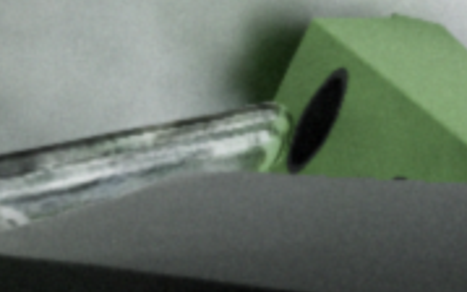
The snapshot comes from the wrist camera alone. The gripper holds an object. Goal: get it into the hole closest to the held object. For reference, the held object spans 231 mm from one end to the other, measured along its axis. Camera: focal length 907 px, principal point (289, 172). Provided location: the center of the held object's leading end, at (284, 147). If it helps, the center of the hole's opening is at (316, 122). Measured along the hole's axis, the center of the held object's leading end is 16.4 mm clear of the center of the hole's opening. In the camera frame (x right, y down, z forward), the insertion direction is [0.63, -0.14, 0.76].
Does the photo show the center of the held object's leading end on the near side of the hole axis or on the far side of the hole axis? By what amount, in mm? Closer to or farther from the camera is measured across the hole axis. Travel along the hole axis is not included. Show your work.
Leading end at (284, 147), hole at (316, 122)
Gap along the axis ≈ 16.4 mm
Pushed straight in, it lands at (334, 138)
Its miss has a component of 15.2 px to the near side
Scale that way ≈ 3.75 px/mm
Offset = 15.2 / 3.75 = 4.1 mm
Answer: 4.1 mm to the near side
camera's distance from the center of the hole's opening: 19.3 cm
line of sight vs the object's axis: 40°
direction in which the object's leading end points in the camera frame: [0.63, -0.12, 0.77]
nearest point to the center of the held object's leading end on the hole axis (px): (265, 130)
